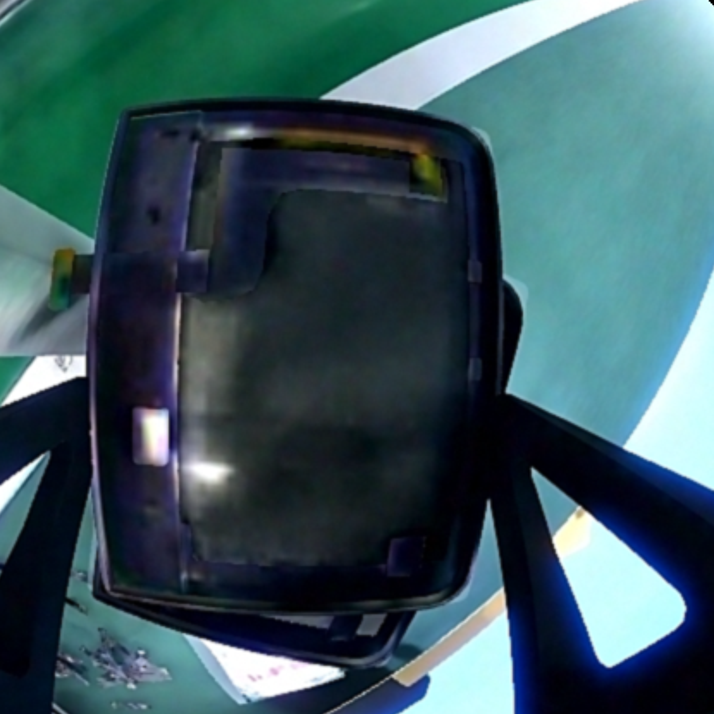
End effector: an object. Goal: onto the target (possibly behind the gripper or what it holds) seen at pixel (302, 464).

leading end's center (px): (295, 355)
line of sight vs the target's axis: 15.7°
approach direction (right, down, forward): [-0.04, -0.05, 1.00]
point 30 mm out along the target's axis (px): (311, 514)
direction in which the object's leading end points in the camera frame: [-0.03, -0.06, 1.00]
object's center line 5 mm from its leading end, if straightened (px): (296, 355)
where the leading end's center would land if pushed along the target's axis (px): (295, 356)
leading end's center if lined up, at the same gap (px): (303, 468)

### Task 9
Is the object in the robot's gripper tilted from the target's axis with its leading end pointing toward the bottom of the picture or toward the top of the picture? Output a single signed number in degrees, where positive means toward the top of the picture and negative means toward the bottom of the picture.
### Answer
0.4

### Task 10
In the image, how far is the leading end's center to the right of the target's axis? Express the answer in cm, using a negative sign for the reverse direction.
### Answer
-0.2

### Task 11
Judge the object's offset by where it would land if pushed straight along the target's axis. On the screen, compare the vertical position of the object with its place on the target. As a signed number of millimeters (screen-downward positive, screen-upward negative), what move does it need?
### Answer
+25 mm

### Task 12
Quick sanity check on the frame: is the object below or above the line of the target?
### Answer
Above

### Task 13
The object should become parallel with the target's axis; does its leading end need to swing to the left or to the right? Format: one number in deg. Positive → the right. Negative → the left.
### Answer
-0.7

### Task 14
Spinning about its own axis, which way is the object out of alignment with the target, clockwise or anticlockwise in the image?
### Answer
It's out anticlockwise.

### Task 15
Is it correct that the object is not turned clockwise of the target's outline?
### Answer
Yes
